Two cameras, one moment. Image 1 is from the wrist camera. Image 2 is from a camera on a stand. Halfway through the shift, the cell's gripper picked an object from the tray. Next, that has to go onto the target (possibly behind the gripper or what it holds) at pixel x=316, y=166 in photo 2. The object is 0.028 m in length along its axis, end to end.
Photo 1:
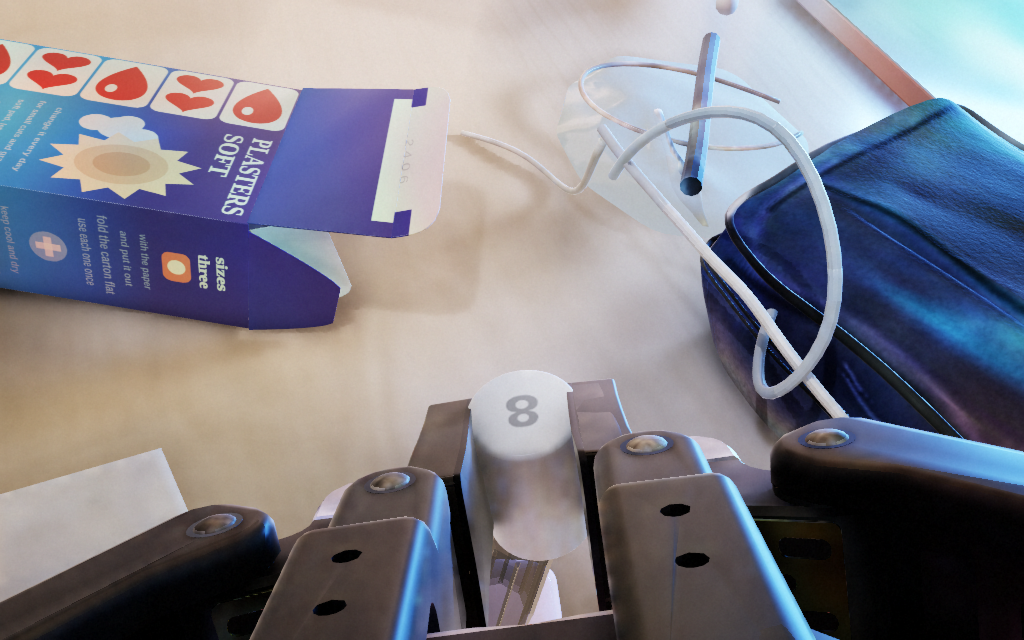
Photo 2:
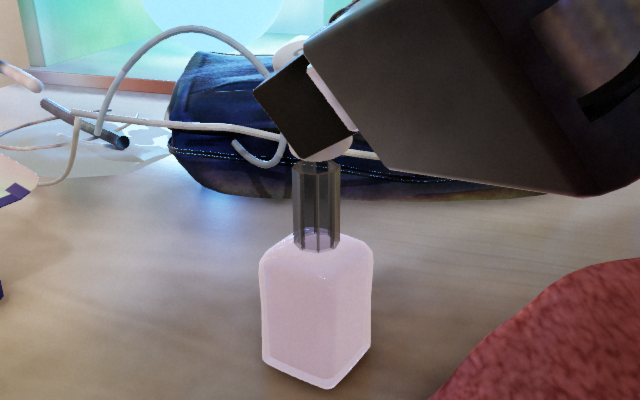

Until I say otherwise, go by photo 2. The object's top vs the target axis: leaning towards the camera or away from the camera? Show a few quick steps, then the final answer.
If it were straight, the object would be seen about 71° from end-on
It's seen about 56° from end-on
Its top leans 71 - 56 = 15° towards the camera, so its leading end points away from the camera
Final answer: Towards
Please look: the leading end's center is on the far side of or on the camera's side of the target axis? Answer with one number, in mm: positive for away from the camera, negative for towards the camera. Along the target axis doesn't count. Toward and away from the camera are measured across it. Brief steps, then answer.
Photo 2: leading end at (320, 143), target at (316, 166)
Photo 1: leading end at (541, 514), target at (520, 534)
Let g be the gap along the axis, d the offset away from photo 2's camera, and s the offset to the right in photo 2
s ≈ 1.3 mm
In photo 2 it looks 6.5 mm out along the axis: 0.93 g + 0.36 d = 6.5
In photo 1 it looks 2.4 mm across the axis (right is positive): 0.63 d + 0.78 s = 2.4
Solving: g = 6.1 mm, d = 2.2 mm
Final answer: 2.2
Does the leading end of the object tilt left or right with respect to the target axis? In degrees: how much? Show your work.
Leading end at (320, 143)
10 mm back along its center line: (315, 112)
If it were straight, that would be at (320, 108)
The difference has a component of 5.2 px left
At about 3.7 px/mm, that's 5.2 / 3.7 = 1.4 mm
Its top leans asin(1.4 / 10) = 8° that way, so its leading end points right
Final answer: 8° right
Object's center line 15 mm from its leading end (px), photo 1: (531, 461)
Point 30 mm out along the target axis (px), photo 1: (555, 420)
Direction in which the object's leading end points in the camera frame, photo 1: [0.13, 0.70, 0.71]
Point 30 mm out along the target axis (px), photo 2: (315, 58)
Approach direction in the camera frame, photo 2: [0.00, 0.91, 0.41]
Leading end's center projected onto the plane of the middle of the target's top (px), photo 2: (320, 163)
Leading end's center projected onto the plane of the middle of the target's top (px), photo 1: (534, 535)
